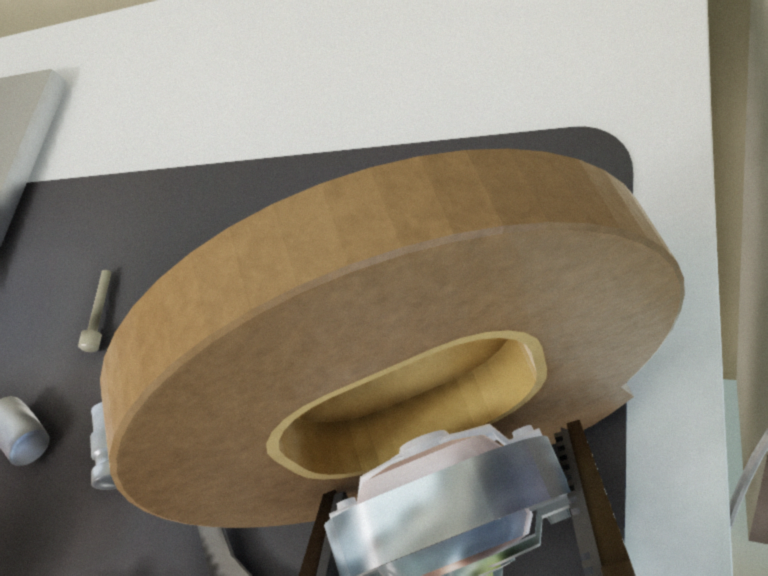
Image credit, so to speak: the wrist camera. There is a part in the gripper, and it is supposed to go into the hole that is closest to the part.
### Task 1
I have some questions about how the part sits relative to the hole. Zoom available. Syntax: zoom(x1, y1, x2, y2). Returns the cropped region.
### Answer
zoom(190, 146, 620, 576)
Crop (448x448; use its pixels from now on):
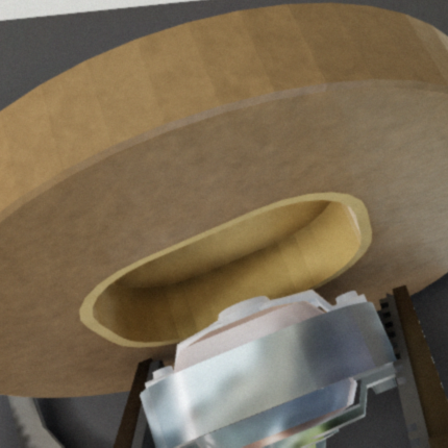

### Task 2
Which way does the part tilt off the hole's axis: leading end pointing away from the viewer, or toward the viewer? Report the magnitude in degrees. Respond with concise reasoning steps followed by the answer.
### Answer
If it were straight, the part would be seen about 71° from end-on
It's seen about 81° from end-on
Its tail end leans 81 - 71 = 10° away from the viewer, so its leading end points toward the viewer
=> toward, 10°

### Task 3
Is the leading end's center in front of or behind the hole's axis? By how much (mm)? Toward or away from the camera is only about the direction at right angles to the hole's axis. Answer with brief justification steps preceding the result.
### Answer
Leading end at (242, 305), hole at (232, 278)
Gap along the axis ≈ 1.6 mm
Pushed straight in, it lands at (240, 300)
Its miss has a component of 22.6 px away from the viewer
Scale that way ≈ 1.45 px/mm
Offset = 22.6 / 1.45 = 15.6 mm
=> behind, 15.6 mm

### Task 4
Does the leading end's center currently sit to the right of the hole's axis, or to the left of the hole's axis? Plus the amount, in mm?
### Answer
0.0 mm

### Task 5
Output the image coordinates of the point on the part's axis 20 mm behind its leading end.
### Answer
(271, 383)

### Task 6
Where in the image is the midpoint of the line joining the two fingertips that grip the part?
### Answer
(275, 344)

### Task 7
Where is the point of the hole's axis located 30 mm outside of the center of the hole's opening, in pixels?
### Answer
(276, 401)

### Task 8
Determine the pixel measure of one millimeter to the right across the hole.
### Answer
4.2

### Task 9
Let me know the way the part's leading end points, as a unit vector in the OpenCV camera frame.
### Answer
[-0.34, -0.87, 0.36]

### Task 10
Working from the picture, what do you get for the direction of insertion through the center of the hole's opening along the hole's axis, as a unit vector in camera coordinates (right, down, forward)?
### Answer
[-0.30, -0.80, 0.52]

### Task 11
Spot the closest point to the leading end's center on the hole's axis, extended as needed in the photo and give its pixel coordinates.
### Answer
(234, 284)
